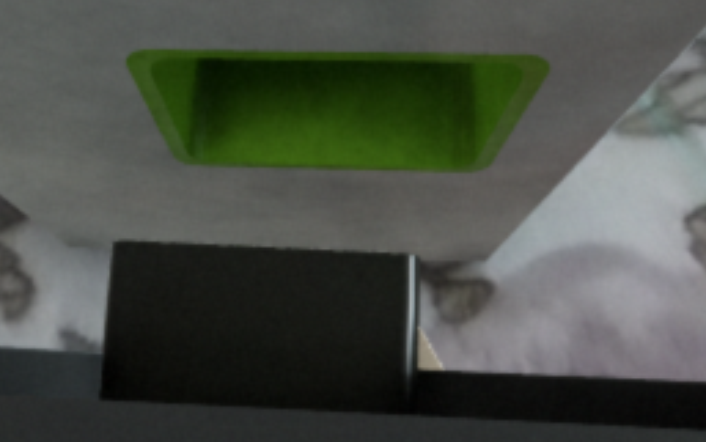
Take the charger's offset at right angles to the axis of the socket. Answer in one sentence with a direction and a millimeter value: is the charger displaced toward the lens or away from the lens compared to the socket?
It is displaced 16.5 mm away from the lens.
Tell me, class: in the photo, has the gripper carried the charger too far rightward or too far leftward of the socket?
It has carried it too far leftward.
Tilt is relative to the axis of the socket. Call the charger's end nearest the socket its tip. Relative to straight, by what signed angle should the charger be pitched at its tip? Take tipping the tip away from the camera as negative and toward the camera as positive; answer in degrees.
-5.8°
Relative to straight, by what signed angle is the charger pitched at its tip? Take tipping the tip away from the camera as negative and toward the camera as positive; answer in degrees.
+5.8°
